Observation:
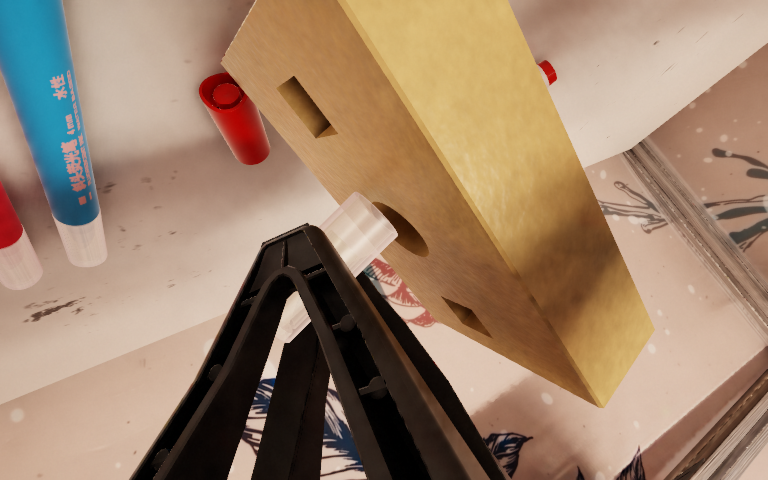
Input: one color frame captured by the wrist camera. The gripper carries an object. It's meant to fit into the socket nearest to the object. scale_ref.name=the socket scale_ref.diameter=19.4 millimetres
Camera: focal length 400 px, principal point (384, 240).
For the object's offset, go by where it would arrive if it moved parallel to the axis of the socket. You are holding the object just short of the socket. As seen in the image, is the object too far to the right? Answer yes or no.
No
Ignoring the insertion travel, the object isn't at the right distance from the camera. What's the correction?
Move it farther from the camera.
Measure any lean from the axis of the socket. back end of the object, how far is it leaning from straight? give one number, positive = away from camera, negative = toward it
+9°
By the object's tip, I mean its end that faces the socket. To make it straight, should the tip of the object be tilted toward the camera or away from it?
The tip should be tilted 9° away from the camera.
